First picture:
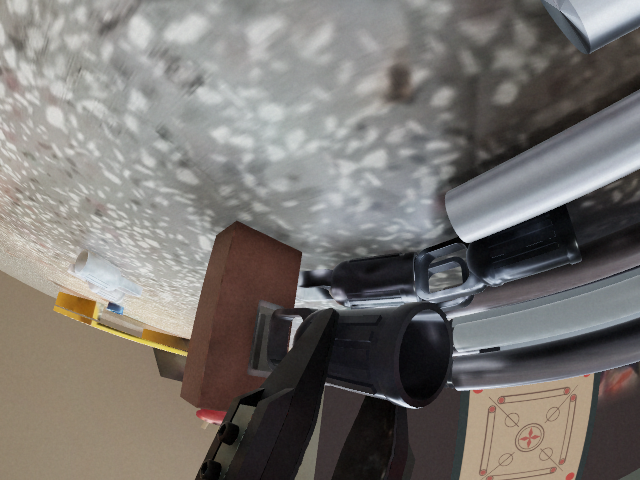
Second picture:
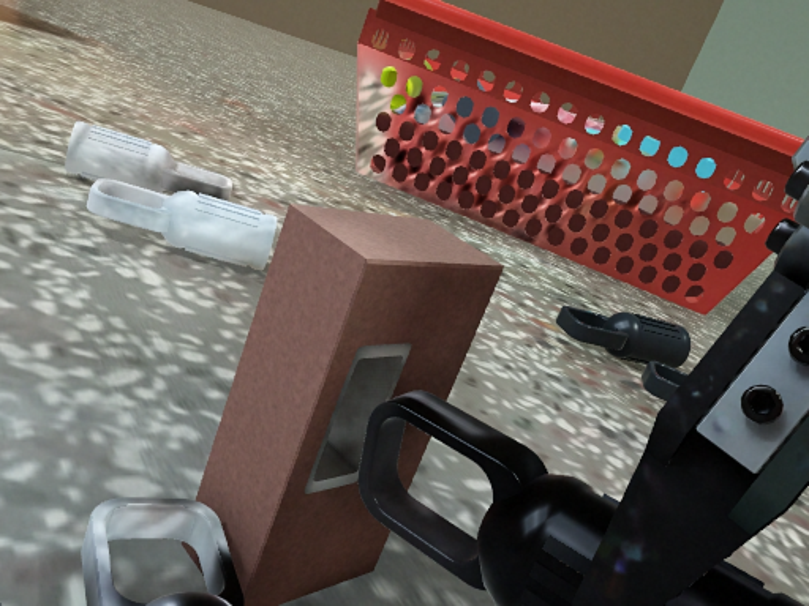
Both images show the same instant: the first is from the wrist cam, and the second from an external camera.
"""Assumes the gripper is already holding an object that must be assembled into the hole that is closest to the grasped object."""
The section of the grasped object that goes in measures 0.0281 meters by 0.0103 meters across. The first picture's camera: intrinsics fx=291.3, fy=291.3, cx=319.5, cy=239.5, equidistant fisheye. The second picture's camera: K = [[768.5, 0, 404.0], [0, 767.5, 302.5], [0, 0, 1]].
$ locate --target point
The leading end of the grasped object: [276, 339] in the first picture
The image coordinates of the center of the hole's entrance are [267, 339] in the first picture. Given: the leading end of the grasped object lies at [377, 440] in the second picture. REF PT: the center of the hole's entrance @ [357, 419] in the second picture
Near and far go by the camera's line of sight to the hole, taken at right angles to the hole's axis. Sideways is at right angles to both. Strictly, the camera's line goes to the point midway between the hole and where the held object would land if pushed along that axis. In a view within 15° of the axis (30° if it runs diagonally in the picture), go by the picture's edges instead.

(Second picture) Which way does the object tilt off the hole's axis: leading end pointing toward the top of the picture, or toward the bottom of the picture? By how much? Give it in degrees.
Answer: 9 degrees down
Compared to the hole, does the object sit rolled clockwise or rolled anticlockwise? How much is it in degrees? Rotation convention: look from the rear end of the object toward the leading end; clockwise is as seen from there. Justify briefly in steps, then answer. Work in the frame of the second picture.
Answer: Across its leading end, its midline runs from [369, 482] to [386, 396]
Matched to the hole, that would run from [365, 484] to [390, 395]
So it's rolled about 7° anticlockwise
Final answer: 7 degrees anticlockwise
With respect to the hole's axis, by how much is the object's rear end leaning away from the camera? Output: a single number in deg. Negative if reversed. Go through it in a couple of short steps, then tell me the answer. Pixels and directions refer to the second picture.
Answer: Leading end at [377, 440]
30 mm back along its center line: [492, 514]
If it were straight, that would be at [477, 534]
The difference has a component of 0.7 px further from the camera
At about 2.11 px/mm, that's 0.7 / 2.11 = 0.3 mm
Its rear end leans asin(0.3 / 30) = 1° that way, so its leading end points nearer to the camera
Final answer: +1
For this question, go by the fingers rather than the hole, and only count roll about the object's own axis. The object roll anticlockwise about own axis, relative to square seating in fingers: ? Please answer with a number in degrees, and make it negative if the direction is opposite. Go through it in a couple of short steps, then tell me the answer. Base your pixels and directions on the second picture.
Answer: Across its leading end, its midline runs from [369, 482] to [386, 396]
Square in the fingers, that would run from [354, 486] to [400, 395]
So it's rolled about 27° anticlockwise
Final answer: +27
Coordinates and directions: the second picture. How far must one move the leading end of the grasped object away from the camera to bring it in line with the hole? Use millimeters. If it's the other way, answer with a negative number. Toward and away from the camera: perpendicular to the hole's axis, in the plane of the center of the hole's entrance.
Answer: +0.1
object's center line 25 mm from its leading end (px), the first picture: [305, 344]
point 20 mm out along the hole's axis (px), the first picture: [292, 339]
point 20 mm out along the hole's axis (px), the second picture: [417, 475]
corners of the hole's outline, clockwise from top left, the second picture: [357, 358], [404, 355], [357, 472], [311, 482]
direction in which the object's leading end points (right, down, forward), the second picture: [-0.74, -0.36, 0.56]
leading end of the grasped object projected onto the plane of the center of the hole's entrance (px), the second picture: [355, 420]
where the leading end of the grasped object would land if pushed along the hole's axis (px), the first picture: [267, 339]
